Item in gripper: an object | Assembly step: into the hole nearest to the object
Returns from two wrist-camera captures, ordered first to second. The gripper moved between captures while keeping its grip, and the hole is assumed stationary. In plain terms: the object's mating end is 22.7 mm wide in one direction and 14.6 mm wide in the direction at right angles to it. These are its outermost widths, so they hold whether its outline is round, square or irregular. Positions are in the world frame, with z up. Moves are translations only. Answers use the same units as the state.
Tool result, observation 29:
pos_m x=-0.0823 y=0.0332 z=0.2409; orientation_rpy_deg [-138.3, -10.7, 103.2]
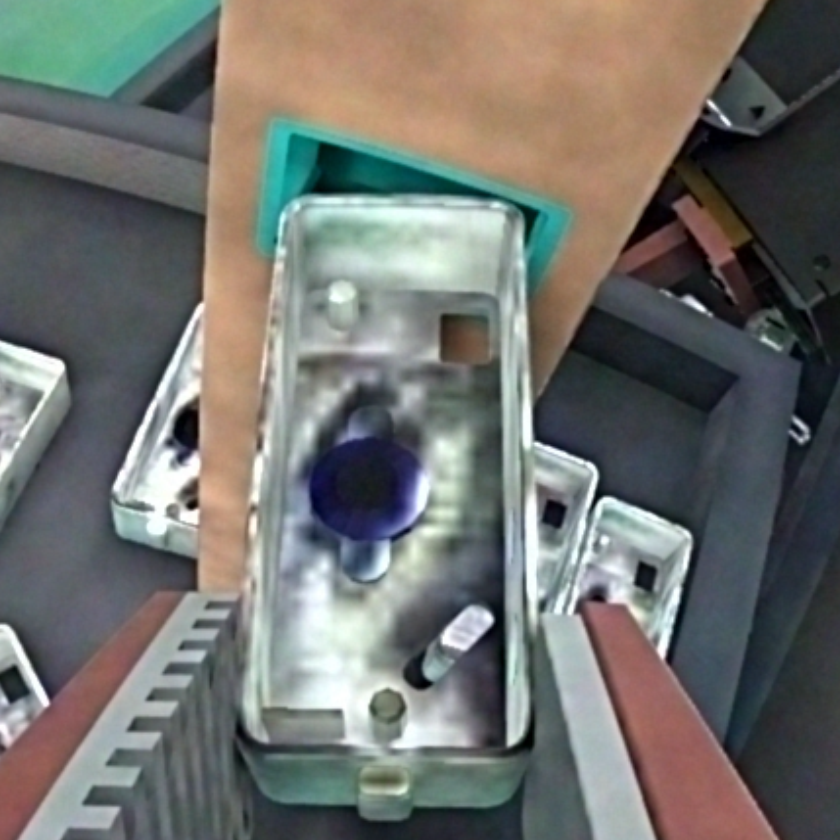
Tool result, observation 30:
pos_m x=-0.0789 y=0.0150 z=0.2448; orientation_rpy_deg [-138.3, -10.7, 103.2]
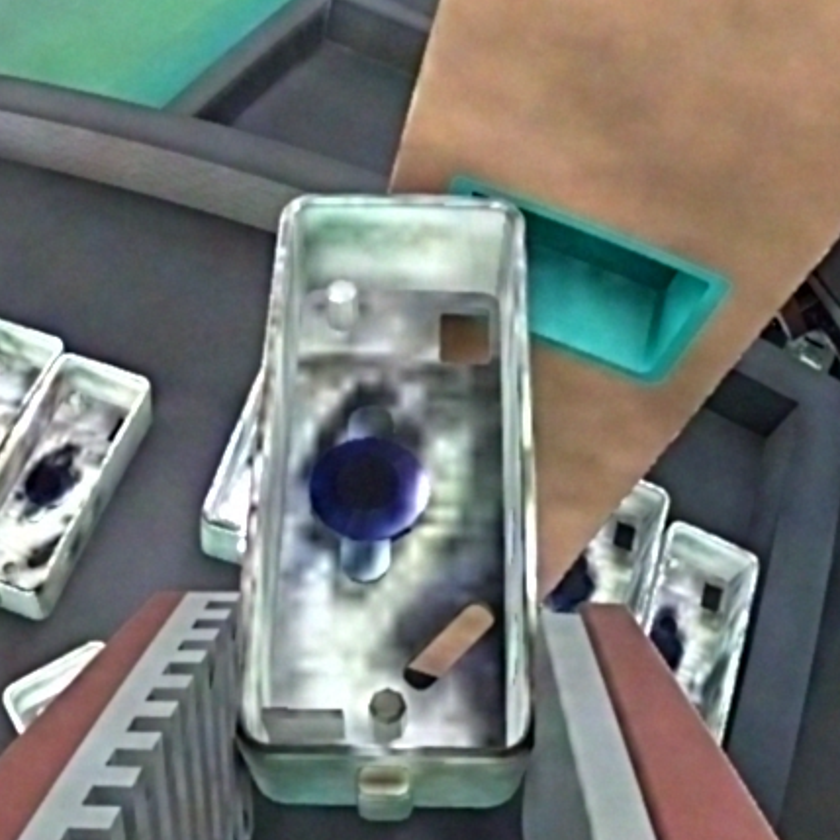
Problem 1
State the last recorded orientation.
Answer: [-138.3, -10.7, 103.2]

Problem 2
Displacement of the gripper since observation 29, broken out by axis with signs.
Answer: x=0.0034 y=-0.0182 z=0.0039
